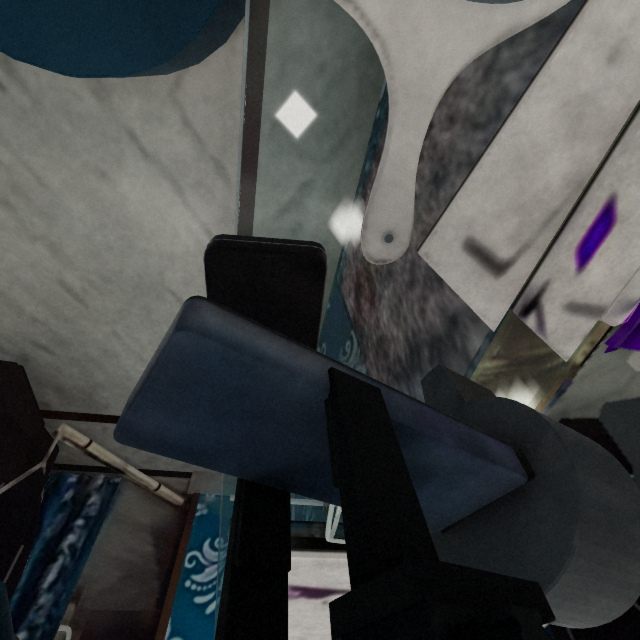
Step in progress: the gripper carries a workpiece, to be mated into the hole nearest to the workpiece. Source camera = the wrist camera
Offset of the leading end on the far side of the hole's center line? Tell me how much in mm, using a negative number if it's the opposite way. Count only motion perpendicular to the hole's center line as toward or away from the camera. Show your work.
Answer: Leading end at (472,491), hole at (477,488)
Gap along the axis ≈ 4.7 mm
Pushed straight in, it lands at (478,493)
Its miss has a component of 2.6 px to the near side
Scale that way ≈ 1.61 px/mm
Offset = 2.6 / 1.61 = 1.6 mm
Final answer: -1.6
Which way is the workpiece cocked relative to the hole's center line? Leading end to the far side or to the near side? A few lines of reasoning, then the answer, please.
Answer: If it were straight, the workpiece would be seen about 41° from end-on
It's seen about 38° from end-on
Its back end leans 41 - 38 = 3° to the near side, so its leading end points to the far side
Final answer: far side
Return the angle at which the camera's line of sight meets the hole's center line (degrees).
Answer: 41
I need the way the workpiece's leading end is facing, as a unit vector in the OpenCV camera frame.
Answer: [0.81, 0.43, 0.39]
